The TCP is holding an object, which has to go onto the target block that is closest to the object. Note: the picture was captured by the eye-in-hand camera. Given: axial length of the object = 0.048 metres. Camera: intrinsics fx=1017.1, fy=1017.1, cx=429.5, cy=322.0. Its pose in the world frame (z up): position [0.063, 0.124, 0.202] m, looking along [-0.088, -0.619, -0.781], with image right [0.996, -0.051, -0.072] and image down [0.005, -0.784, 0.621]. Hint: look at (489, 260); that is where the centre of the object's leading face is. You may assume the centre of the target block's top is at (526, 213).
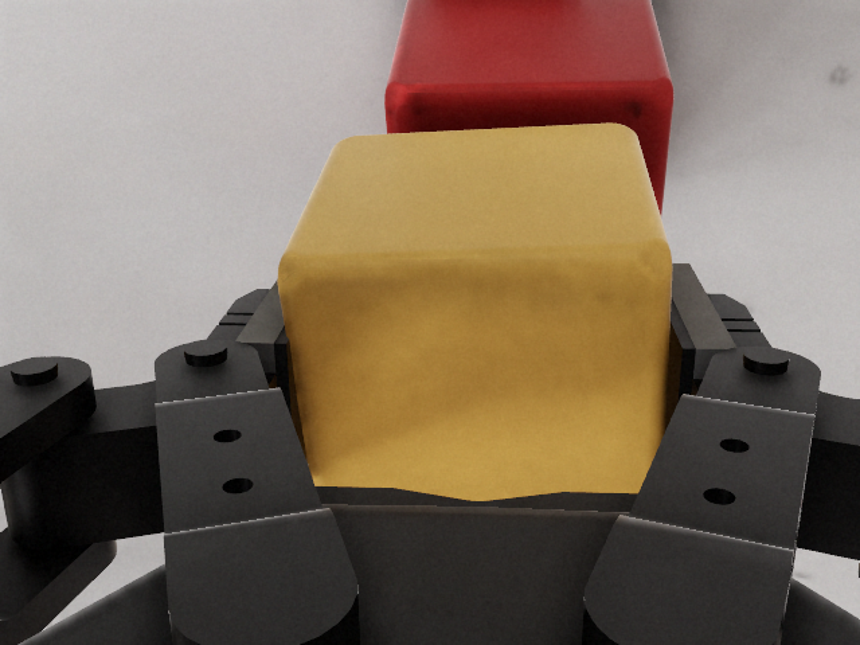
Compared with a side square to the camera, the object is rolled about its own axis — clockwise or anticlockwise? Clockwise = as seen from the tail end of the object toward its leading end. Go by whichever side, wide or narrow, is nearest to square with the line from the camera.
Anticlockwise
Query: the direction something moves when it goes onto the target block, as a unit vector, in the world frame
[0.00, 0.00, -1.00]
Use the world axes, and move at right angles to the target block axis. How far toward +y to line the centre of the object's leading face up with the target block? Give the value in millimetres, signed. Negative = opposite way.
1.7
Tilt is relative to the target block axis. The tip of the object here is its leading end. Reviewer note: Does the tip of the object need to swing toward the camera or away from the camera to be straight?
The tip needs to swing 8.7° toward the camera.
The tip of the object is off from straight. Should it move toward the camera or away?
toward
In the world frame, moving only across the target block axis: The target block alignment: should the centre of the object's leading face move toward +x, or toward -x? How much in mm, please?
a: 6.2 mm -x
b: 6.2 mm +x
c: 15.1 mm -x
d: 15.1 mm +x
b
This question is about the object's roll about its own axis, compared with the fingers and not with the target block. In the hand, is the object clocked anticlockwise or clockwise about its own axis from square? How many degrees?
3.3 degrees anticlockwise
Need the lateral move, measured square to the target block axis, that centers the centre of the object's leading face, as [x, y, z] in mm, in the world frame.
[6.2, 1.7, 0.0]
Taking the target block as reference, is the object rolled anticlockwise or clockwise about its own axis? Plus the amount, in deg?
2.2 degrees anticlockwise
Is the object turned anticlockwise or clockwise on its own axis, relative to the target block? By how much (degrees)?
2.2 degrees anticlockwise
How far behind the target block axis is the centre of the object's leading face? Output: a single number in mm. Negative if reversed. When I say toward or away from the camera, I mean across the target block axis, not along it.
1.8
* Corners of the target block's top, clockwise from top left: (383, 92), (675, 88), (651, 317), (402, 316)
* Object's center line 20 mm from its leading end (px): (486, 318)
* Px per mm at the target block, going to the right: 5.7
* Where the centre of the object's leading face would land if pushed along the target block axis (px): (491, 221)
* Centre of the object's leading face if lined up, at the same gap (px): (526, 252)
